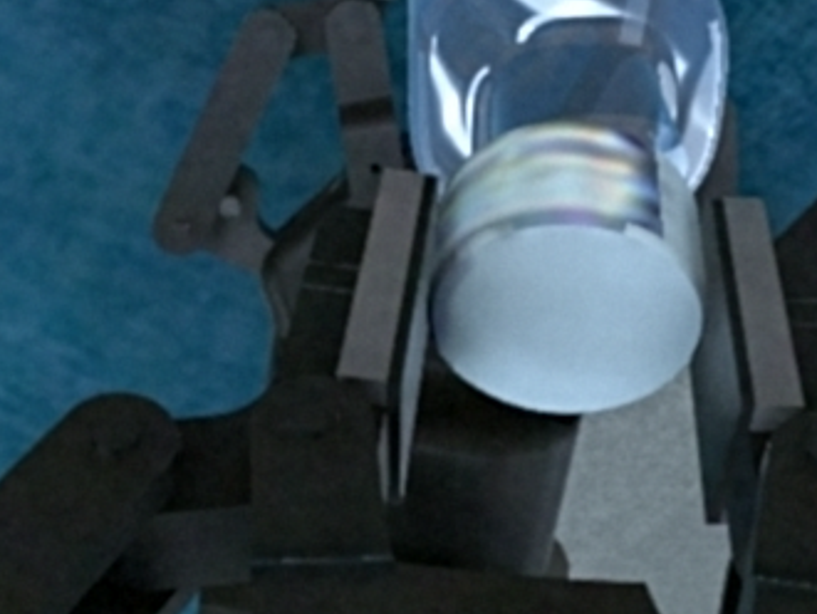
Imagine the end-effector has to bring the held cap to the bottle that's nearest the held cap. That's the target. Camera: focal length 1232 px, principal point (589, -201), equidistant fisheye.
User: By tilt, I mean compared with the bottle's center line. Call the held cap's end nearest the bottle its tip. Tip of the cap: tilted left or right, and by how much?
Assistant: Right by 8°

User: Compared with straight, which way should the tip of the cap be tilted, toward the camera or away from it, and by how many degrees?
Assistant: Away from the camera, 5°

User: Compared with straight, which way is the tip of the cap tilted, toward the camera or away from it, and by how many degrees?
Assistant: Toward the camera, 5°

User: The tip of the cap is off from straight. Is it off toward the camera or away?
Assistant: toward

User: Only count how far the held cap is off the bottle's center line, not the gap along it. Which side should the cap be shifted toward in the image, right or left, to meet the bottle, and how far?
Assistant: Right, 4.2 mm
